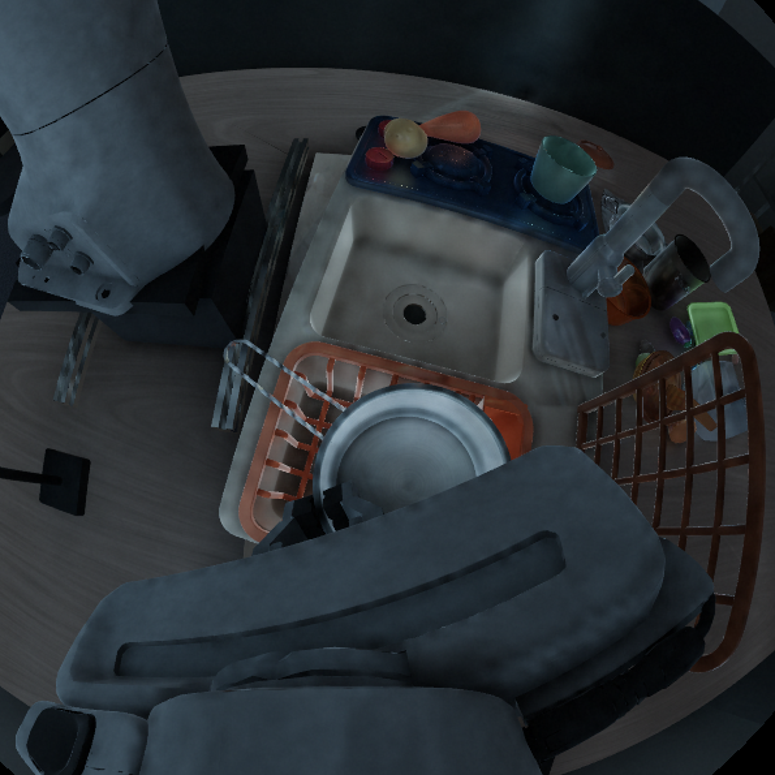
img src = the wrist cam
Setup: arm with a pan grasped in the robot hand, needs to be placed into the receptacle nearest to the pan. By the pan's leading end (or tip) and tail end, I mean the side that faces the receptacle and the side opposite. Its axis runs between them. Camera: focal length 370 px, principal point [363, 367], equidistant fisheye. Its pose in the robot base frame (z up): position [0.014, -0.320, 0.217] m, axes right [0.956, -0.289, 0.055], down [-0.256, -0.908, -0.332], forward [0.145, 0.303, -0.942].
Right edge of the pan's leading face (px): [483, 482]
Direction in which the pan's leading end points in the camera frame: [-0.04, 0.37, 0.93]

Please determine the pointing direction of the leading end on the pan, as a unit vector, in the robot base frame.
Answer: [0.00, -0.05, -1.00]
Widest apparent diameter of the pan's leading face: 154 px
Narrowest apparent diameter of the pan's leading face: 153 px
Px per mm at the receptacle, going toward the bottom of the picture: 1.8

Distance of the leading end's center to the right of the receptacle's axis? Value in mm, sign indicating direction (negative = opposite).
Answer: +5
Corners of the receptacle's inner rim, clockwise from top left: [299, 346], [527, 404], [496, 581], [245, 526]

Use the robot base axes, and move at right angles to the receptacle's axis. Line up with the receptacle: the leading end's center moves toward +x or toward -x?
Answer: -x
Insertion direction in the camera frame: [-0.05, 0.33, 0.94]
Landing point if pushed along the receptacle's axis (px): [406, 486]

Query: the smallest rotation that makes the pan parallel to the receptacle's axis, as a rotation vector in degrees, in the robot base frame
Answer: [3, 0, 0]

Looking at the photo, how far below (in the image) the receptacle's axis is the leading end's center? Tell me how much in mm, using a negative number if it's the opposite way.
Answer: +11

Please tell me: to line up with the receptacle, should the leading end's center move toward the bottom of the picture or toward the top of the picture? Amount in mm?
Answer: 11 mm up
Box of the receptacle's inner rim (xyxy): [245, 346, 527, 581]

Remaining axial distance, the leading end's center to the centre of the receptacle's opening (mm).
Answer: Hard to tell when looking along the axis: probably 0 to 11 mm. A look from the side would settle it.
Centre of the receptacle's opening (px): [397, 467]
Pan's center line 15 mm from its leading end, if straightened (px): [413, 485]
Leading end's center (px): [408, 485]
